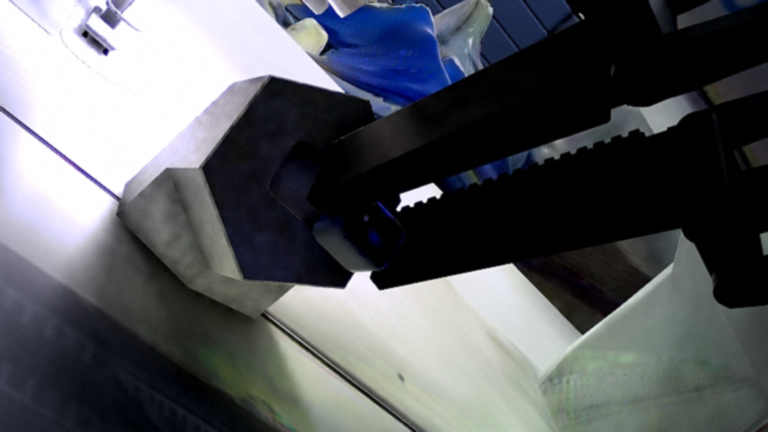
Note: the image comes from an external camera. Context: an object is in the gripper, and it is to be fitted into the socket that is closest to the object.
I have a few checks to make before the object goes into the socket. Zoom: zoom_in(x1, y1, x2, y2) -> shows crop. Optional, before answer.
zoom_in(160, 60, 490, 390)
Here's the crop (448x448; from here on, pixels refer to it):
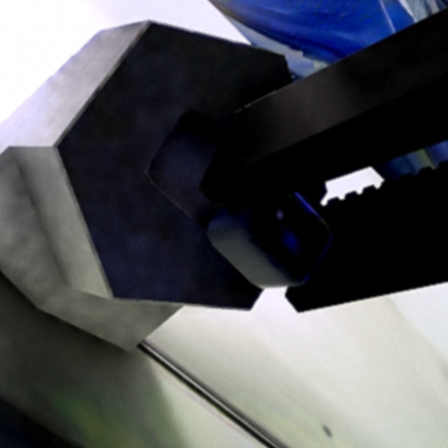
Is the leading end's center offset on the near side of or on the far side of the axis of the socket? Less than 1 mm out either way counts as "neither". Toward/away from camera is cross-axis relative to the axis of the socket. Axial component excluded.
Far side
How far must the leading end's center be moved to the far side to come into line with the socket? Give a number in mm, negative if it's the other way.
-3.4
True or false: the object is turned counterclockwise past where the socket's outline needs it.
False
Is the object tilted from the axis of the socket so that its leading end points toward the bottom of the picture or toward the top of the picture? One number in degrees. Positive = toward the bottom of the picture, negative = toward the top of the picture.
9.0
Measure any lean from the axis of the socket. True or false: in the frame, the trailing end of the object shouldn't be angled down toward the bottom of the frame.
False
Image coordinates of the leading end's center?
x=248, y=237
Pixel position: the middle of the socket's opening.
x=203, y=171
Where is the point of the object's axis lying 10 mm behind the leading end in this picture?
x=279, y=232
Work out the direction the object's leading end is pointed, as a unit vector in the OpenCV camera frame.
[-0.59, 0.10, 0.80]
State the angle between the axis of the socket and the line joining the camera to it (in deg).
28.4°
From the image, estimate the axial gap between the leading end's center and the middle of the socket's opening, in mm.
13.8 mm
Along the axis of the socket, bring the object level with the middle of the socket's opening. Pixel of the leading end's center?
x=212, y=232
